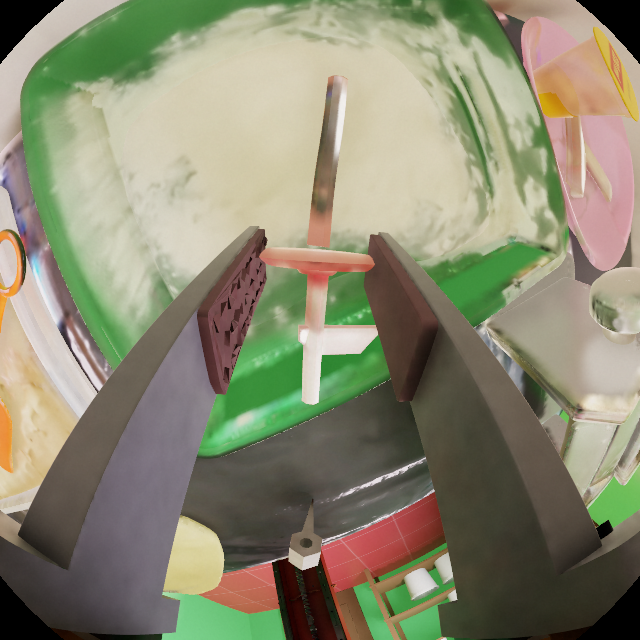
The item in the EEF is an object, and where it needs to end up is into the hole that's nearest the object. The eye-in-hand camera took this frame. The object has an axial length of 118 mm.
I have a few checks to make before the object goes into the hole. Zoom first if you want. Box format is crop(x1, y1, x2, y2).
crop(80, 290, 410, 620)
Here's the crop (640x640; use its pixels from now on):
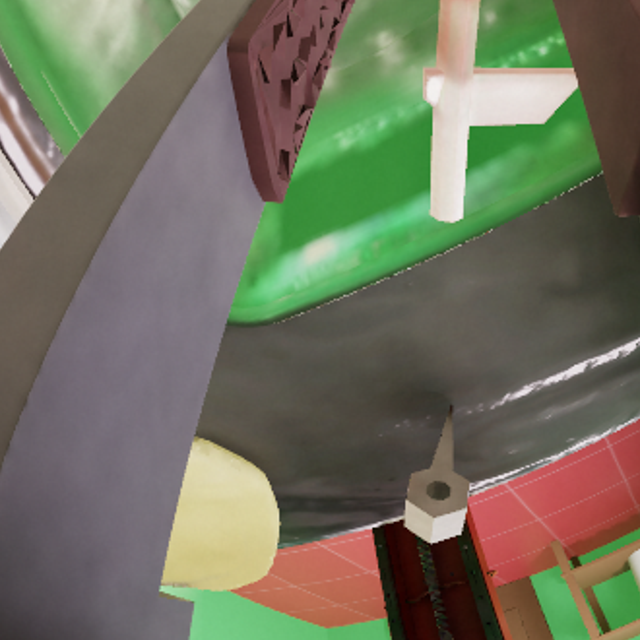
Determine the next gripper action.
Move the object 5.5 mm to the right and 5.1 mm further from the camera. Then slide it straight in.
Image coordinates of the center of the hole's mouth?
[438, 490]
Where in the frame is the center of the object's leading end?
[446, 214]
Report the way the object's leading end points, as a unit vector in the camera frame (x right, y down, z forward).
[-0.08, 0.96, 0.28]
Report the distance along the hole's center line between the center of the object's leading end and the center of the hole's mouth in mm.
117.6 mm
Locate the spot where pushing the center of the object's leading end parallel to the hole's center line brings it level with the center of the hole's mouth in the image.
[420, 501]
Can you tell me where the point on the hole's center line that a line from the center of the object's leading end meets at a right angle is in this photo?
[474, 204]
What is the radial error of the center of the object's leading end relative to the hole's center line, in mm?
7.5 mm
